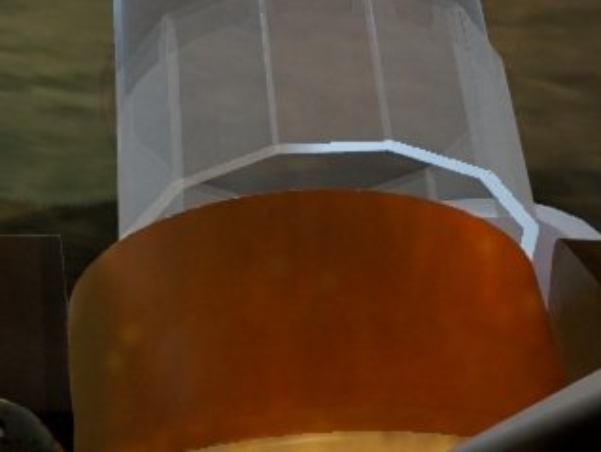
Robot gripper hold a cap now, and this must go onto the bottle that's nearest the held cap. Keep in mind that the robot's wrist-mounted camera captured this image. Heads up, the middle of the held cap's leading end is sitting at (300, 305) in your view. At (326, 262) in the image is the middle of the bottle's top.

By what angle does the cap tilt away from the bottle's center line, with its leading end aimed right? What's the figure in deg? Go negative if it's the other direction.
0
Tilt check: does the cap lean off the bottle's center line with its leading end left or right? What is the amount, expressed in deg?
0°
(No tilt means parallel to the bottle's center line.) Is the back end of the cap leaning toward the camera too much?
No
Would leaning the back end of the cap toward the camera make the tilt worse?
No
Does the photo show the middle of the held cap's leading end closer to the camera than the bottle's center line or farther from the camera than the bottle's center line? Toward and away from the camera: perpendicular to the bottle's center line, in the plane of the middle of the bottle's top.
farther
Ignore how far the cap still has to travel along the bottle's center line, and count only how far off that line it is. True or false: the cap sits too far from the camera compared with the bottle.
True
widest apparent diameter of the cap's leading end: 467 px
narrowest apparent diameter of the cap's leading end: 214 px
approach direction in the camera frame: [0.02, -0.72, 0.70]
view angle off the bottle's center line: 58°
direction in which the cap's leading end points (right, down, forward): [-0.01, -0.77, 0.64]
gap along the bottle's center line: 3.5 mm
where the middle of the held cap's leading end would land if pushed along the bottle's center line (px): (297, 274)
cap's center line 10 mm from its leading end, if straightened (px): (309, 400)
